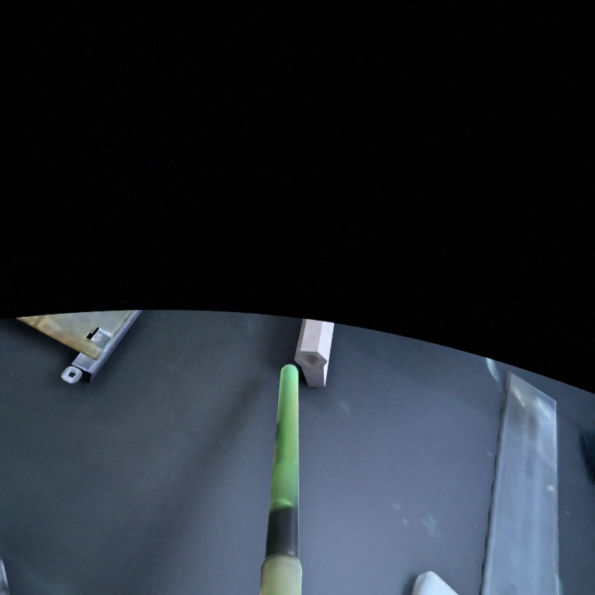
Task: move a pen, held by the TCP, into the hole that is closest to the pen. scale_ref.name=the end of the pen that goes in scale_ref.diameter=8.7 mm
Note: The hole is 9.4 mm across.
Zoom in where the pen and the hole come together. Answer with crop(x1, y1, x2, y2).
crop(240, 330, 360, 450)
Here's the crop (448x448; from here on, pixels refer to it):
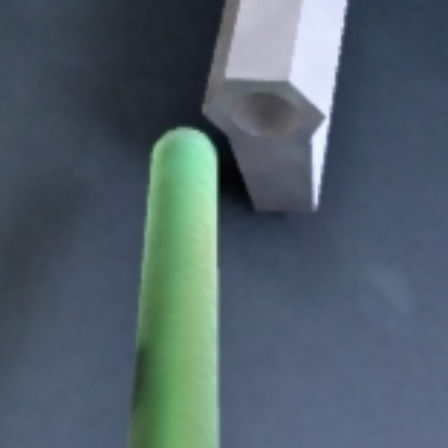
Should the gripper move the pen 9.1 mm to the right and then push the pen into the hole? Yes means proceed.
No. Swing the pen's back end 7° to the left and 17° away from the viewer, pivoting on its leading end. Then make that move, and guide it straight in.
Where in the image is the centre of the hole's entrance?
(264, 115)
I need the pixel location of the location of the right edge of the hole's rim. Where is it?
(300, 122)
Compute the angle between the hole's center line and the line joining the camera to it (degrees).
52°
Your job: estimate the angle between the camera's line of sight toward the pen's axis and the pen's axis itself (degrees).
37°
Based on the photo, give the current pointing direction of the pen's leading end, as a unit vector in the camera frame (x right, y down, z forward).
[0.01, -0.47, 0.88]
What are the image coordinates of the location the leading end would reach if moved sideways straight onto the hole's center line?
(255, 162)
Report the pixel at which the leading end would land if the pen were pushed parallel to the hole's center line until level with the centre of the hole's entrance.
(195, 100)
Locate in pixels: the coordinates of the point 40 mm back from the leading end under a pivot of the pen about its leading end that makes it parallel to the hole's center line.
(119, 442)
